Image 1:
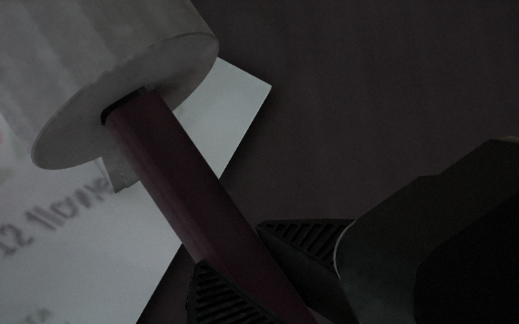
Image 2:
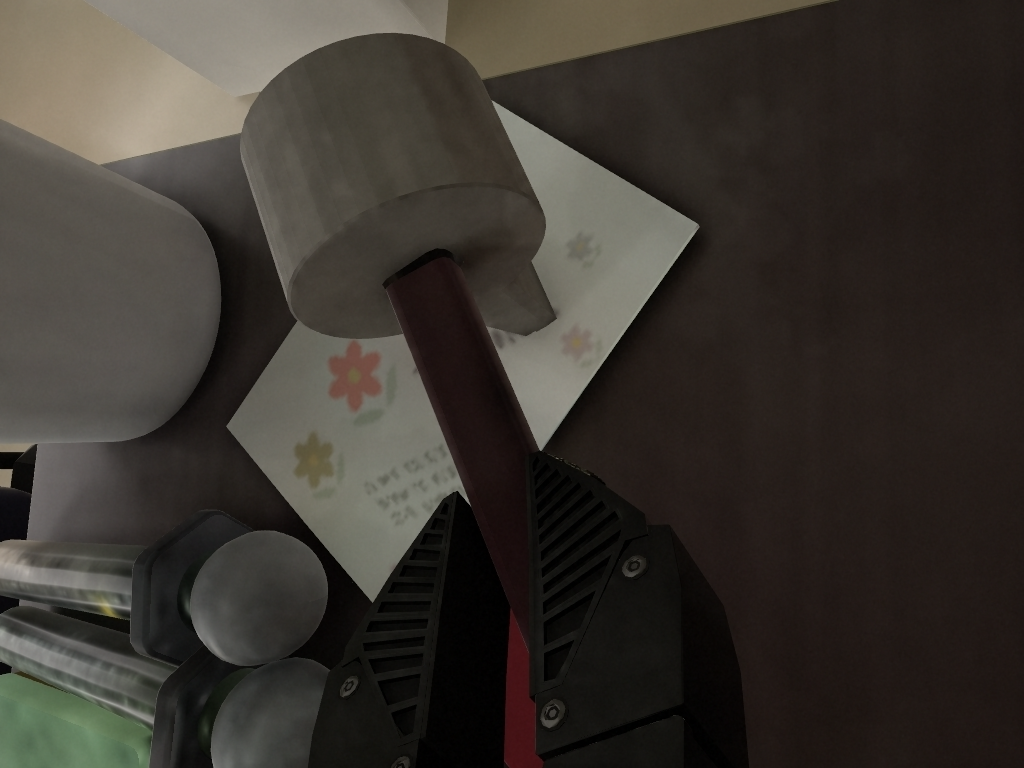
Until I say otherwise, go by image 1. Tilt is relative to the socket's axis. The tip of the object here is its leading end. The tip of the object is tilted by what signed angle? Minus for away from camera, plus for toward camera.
+2°
